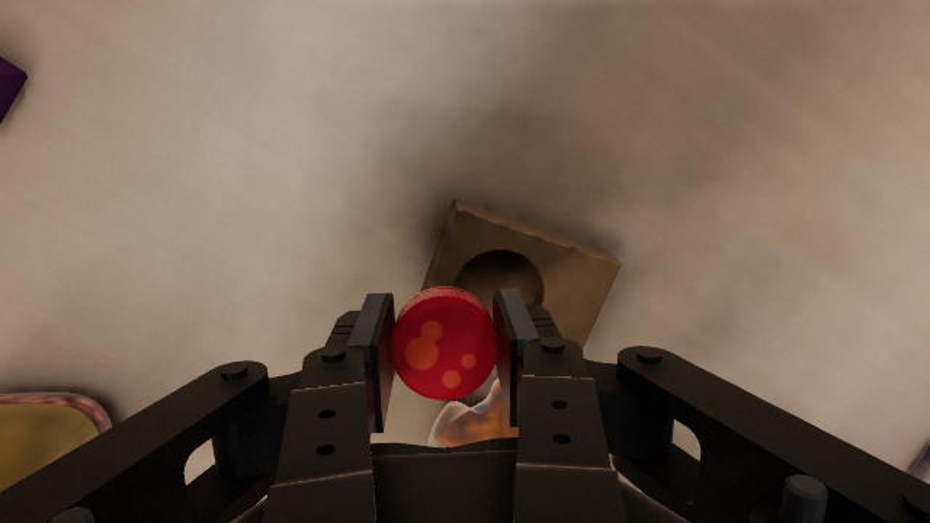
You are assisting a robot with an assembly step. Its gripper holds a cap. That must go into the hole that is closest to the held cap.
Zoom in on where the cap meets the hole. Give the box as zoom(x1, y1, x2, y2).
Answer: zoom(270, 200, 580, 510)
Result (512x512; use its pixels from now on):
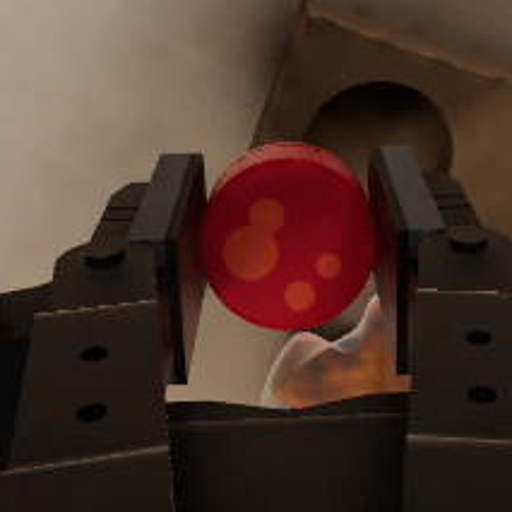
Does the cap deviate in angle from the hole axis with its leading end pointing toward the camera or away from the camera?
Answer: Away
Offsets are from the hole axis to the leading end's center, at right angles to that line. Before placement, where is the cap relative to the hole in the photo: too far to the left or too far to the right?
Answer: It's too far to the left.
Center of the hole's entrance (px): [376, 155]
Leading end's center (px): [287, 223]
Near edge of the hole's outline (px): [361, 83]
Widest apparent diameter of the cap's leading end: 166 px
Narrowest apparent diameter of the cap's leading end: 161 px
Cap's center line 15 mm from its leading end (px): [289, 246]
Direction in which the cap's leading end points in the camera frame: [-0.05, -0.11, 0.99]
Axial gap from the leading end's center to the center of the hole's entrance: 30 mm
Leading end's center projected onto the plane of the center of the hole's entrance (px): [281, 159]
